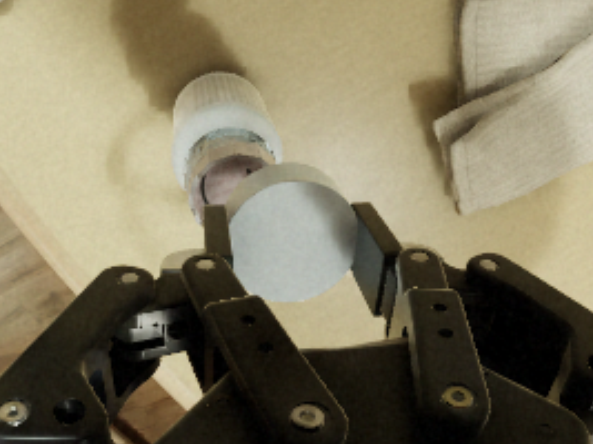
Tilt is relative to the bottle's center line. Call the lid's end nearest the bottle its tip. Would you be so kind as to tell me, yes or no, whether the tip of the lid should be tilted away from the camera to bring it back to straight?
No
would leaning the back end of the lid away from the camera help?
yes
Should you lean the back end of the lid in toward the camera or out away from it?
away
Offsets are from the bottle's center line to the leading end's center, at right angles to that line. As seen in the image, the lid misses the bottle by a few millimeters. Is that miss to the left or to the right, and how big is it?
To the right, 14.6 mm
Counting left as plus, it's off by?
-14.6 mm
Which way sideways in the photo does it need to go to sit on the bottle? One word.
left
